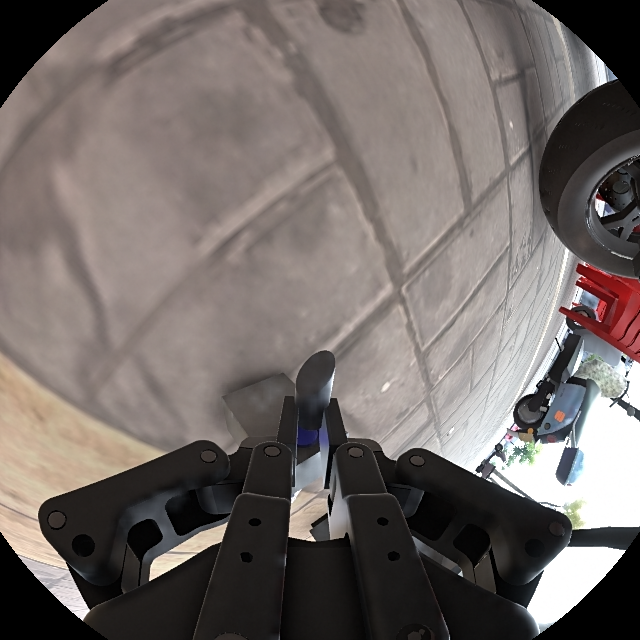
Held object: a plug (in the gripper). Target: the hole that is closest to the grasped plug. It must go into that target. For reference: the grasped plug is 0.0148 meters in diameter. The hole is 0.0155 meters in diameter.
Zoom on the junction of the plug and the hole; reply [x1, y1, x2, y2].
[200, 300, 370, 470]
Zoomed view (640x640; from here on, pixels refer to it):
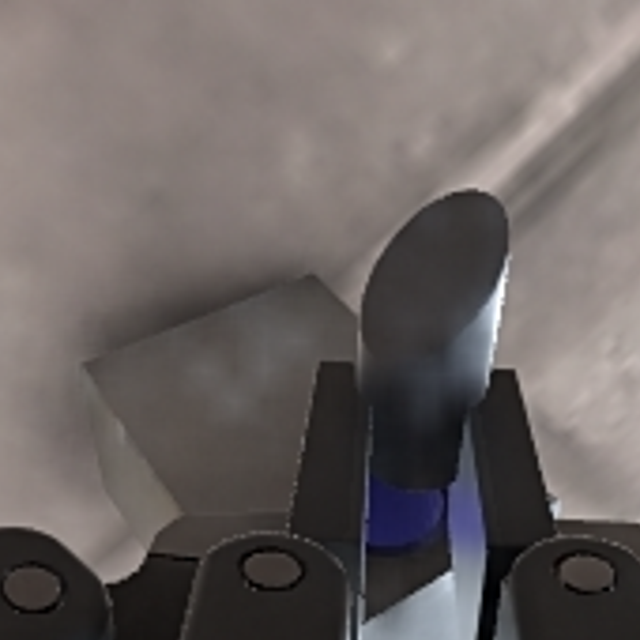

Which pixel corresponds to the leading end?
(413, 454)

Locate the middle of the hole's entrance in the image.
(384, 499)

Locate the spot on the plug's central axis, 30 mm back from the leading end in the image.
(432, 268)

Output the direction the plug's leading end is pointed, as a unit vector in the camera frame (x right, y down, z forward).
[-0.09, 0.88, 0.47]

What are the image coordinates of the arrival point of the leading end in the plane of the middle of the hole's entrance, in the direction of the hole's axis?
(406, 512)

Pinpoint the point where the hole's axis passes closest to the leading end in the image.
(389, 441)

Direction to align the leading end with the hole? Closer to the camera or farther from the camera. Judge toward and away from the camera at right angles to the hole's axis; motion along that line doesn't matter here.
Farther

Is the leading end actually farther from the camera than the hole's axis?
No

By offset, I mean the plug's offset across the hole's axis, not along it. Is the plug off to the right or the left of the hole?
It's off to the right.

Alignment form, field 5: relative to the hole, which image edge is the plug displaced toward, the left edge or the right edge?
Right edge
